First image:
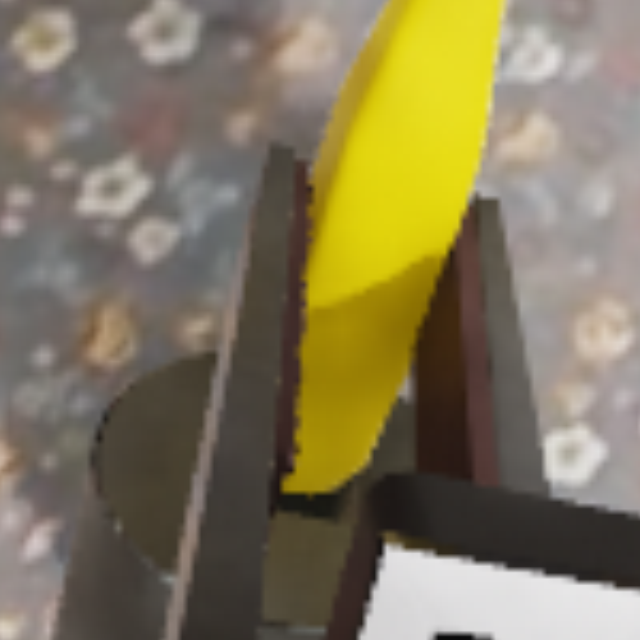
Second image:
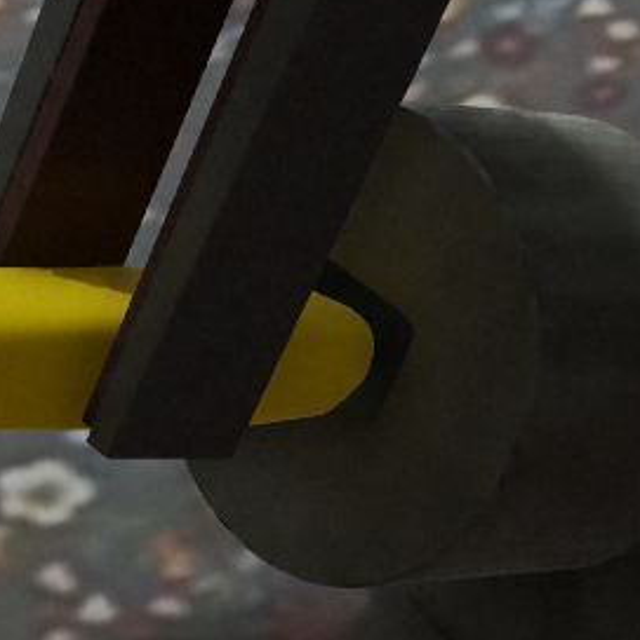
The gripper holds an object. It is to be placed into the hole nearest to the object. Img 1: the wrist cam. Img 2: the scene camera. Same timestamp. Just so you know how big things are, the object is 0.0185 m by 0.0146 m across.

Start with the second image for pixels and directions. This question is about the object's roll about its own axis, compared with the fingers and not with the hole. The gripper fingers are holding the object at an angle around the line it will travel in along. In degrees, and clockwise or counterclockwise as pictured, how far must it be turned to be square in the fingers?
8 degrees, clockwise
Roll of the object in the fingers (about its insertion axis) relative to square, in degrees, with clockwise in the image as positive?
-8°
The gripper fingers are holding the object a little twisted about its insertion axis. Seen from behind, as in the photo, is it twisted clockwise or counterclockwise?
Counterclockwise
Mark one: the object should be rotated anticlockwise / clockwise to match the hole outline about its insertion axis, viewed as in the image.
clockwise
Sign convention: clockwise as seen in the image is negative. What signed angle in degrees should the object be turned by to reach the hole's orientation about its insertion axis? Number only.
-10
